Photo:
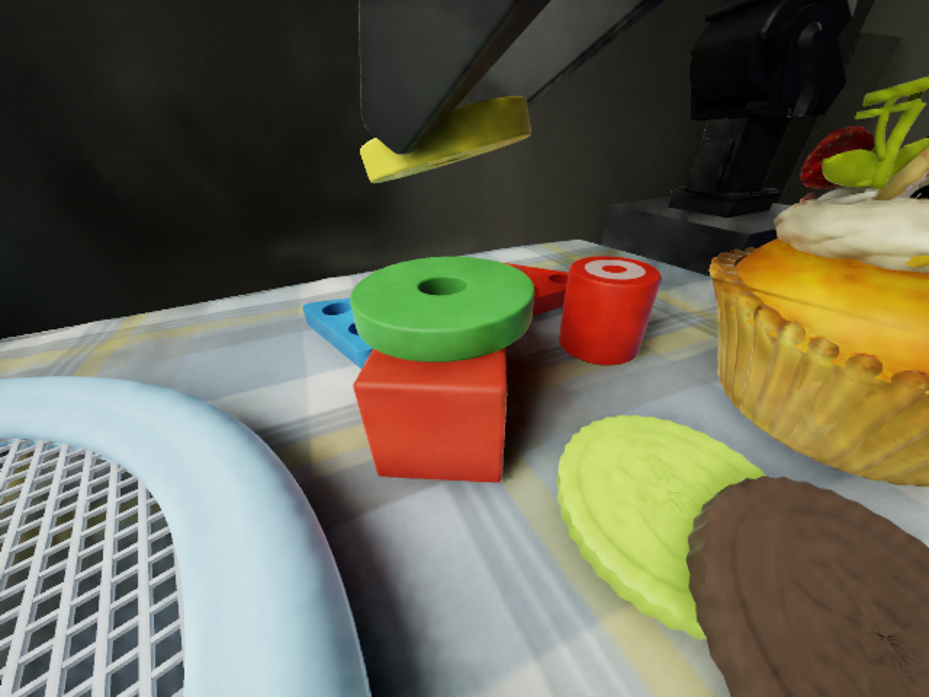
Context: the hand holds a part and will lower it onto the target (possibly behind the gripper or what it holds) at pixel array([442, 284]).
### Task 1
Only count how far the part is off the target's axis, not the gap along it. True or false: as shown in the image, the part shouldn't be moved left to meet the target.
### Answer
False

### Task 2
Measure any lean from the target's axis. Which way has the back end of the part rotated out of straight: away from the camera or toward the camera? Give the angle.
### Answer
Away from the camera, 6°

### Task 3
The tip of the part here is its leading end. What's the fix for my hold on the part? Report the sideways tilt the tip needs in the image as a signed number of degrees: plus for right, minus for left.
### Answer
-13°

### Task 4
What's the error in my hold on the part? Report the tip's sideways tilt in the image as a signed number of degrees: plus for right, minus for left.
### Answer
13°

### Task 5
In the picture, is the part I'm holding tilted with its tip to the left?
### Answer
No

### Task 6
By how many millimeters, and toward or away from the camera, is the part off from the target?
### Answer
27 mm away from the camera.
